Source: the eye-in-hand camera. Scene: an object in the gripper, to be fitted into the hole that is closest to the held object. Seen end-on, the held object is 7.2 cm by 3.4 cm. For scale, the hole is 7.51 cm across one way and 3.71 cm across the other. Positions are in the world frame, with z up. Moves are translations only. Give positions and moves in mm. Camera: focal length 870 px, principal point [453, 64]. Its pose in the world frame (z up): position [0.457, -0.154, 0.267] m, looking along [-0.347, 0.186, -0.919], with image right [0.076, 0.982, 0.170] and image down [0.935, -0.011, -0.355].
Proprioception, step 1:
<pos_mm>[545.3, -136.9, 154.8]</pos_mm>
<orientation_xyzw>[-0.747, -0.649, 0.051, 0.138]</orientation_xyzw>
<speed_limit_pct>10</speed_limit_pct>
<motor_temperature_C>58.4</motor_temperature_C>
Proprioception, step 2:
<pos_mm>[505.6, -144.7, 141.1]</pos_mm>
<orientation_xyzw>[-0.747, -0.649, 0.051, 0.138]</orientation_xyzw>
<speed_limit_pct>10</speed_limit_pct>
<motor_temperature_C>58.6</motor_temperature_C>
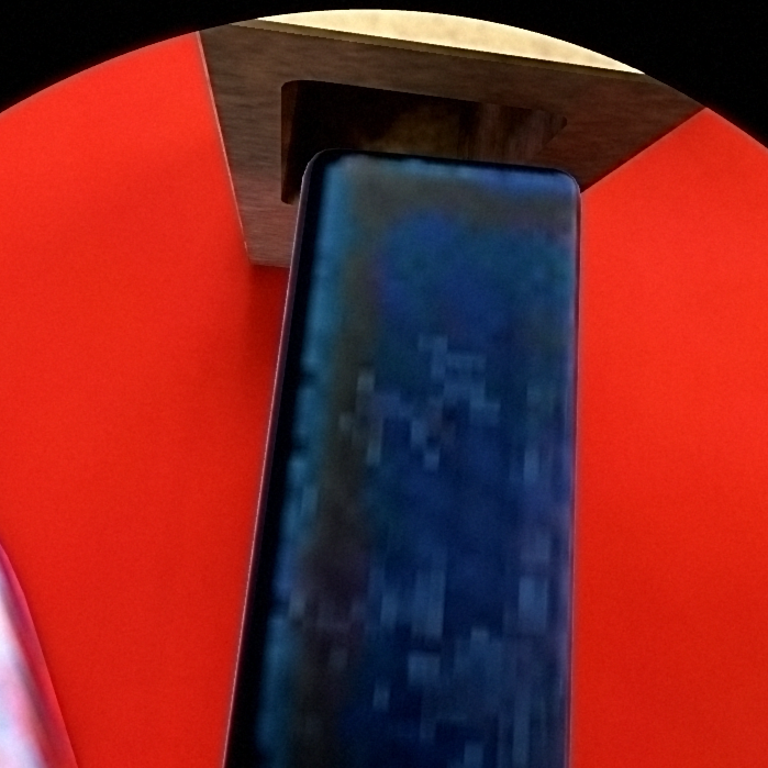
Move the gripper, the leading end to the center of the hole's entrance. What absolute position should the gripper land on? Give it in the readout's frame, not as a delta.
[498.4, -149.2, 137.2]

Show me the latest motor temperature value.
58.6 C

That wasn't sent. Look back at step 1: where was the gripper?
[545.3, -136.9, 154.8]
